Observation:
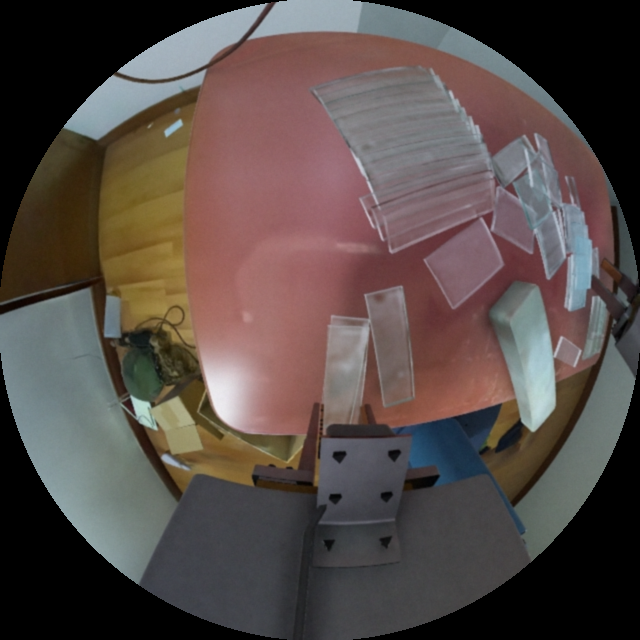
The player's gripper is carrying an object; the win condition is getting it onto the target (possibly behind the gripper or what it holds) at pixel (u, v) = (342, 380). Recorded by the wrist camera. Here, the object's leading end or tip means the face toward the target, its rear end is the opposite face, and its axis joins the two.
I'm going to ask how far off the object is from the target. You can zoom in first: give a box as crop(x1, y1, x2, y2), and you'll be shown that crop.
crop(180, 230, 420, 470)
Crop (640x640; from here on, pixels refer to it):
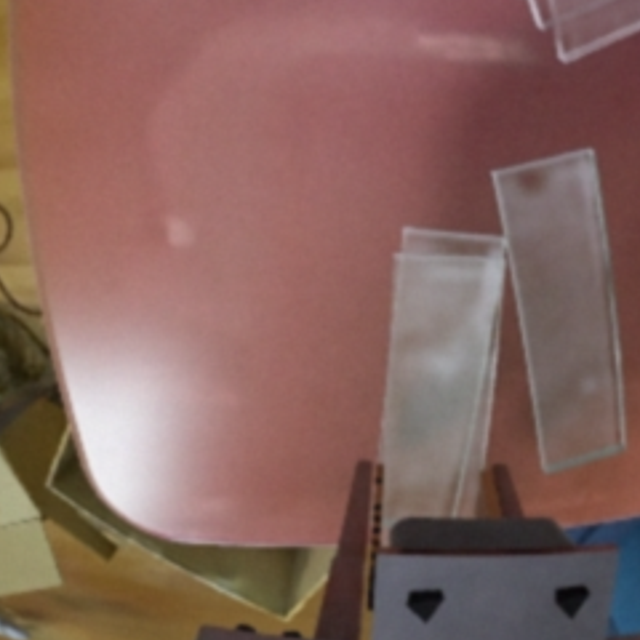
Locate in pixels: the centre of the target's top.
(432, 402)
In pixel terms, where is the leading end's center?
(435, 432)
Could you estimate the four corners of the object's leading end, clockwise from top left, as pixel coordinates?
(394, 252), (502, 257), (465, 570), (376, 568)
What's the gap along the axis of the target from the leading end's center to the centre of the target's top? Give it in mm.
8.2 mm
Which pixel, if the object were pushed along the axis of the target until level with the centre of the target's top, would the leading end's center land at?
(432, 416)
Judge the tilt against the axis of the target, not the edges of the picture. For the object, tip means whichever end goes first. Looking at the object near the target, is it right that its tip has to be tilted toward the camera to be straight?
Yes
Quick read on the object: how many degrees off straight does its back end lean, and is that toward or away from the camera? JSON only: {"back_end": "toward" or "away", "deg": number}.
{"back_end": "toward", "deg": 7}
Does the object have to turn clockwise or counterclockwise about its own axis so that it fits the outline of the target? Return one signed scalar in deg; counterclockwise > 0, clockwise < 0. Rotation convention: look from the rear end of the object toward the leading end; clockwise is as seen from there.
-3
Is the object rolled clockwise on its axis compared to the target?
No
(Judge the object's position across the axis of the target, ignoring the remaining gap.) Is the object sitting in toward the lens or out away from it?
out
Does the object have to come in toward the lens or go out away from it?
in
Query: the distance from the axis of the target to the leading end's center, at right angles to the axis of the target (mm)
4.5
